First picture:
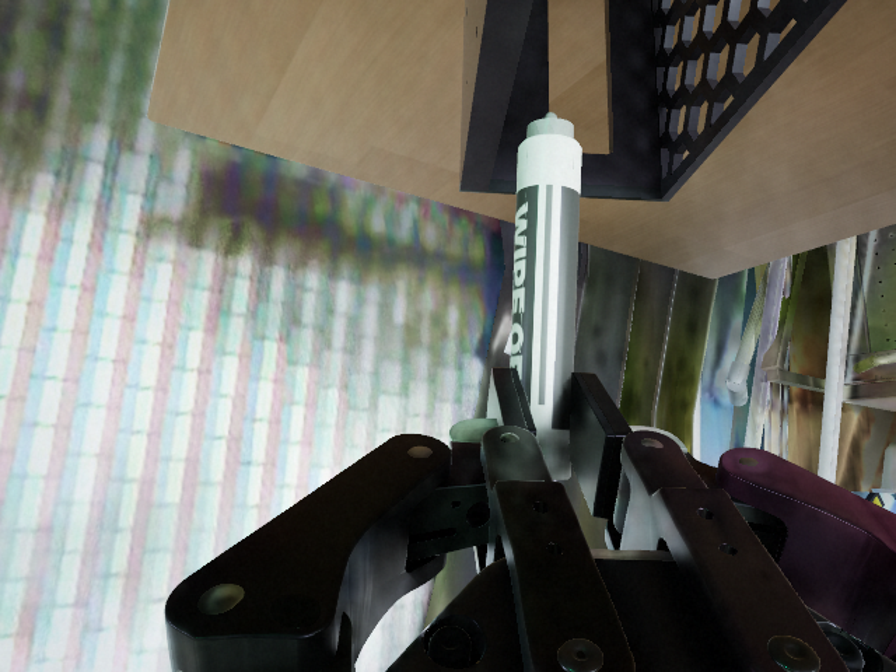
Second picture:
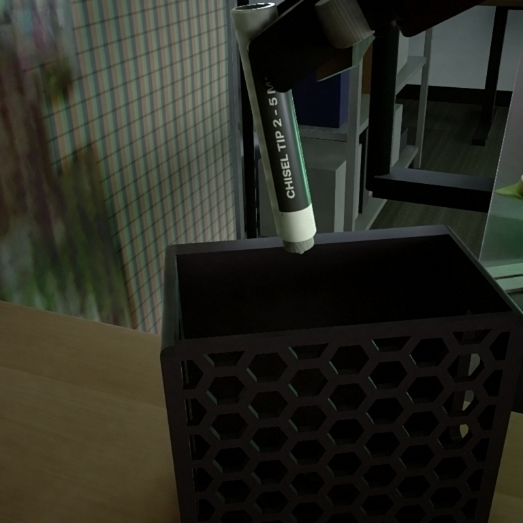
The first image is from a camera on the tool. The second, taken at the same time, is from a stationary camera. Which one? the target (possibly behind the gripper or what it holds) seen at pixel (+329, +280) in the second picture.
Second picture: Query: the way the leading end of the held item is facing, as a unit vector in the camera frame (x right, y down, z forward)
[0.19, 0.86, 0.48]
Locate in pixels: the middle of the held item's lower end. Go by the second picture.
[300, 253]
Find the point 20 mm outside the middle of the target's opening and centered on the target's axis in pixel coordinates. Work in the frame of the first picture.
[634, 157]
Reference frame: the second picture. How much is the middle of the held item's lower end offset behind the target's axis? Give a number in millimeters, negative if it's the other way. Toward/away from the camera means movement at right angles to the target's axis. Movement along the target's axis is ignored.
18.5
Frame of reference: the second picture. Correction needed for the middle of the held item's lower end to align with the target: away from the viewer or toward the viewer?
Toward
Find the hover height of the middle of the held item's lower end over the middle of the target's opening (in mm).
2.3 mm
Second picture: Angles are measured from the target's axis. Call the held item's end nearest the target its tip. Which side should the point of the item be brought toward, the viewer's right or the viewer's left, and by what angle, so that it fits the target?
The viewer's left, 9°
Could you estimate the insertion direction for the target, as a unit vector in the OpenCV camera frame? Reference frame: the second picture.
[0.03, 0.88, 0.48]
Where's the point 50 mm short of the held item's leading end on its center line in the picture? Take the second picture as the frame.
[280, 144]
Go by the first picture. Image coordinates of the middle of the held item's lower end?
[550, 112]
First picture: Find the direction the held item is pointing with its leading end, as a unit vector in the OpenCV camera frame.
[0.05, -1.00, 0.08]
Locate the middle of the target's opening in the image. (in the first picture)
[631, 91]
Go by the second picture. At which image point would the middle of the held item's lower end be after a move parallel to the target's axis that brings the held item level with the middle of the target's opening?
[300, 258]
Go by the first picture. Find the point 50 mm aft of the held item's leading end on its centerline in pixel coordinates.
[544, 287]
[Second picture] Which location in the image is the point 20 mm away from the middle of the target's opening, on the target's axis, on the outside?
[330, 236]
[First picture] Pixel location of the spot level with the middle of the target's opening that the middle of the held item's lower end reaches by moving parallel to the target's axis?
[550, 105]
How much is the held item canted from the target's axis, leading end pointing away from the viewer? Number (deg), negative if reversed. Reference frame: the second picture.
1
